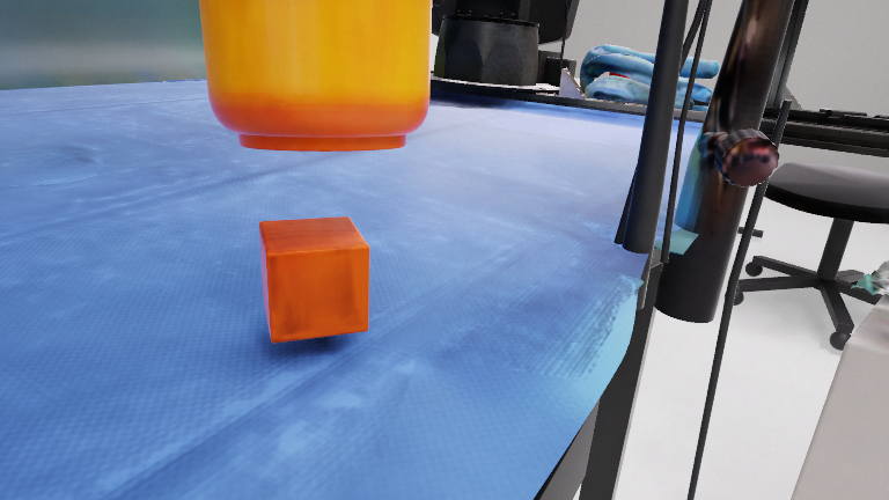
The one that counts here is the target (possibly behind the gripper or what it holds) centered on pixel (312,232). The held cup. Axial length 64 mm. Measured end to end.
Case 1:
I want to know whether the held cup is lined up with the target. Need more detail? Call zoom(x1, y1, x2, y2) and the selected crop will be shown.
zoom(140, 0, 610, 470)
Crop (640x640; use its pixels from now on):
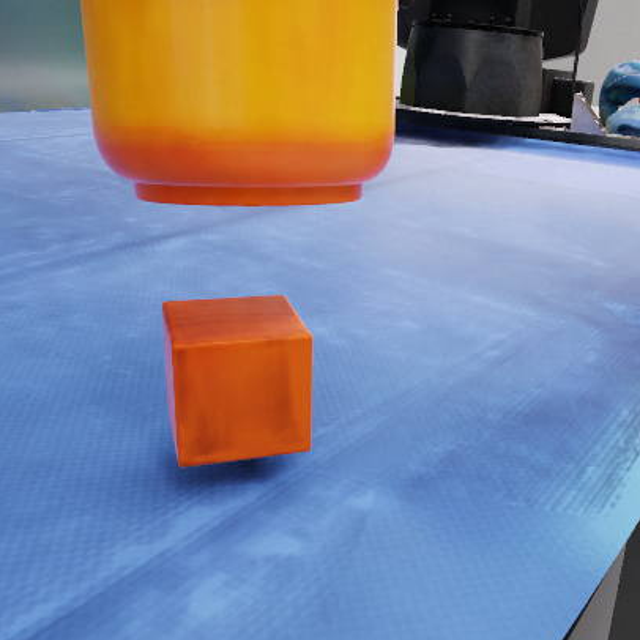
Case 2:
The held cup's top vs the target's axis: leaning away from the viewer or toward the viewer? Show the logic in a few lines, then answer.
If it were straight, the held cup would be seen about 79° from end-on
It's seen about 86° from end-on
Its top leans 86 - 79 = 7° away from the viewer, so its lower end points toward the viewer
Answer: away
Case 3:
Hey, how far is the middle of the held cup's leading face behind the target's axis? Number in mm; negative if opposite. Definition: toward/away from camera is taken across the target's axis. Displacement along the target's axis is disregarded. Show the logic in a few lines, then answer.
Lower end at (251, 198), target at (234, 316)
Gap along the axis ≈ 24.8 mm
Pushed straight on, it lands at (254, 331)
Its miss has a component of 14.9 px toward the viewer
Scale that way ≈ 1.84 px/mm
Offset = 14.9 / 1.84 = 8.1 mm
Answer: -8.1
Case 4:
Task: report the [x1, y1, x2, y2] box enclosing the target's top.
[160, 292, 315, 345]
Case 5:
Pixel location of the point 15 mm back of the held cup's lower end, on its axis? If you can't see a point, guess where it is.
(248, 107)
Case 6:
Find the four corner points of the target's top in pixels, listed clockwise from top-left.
(160, 300), (286, 292), (315, 334), (170, 345)
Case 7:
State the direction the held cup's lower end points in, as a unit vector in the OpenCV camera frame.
[-0.02, 0.97, 0.24]
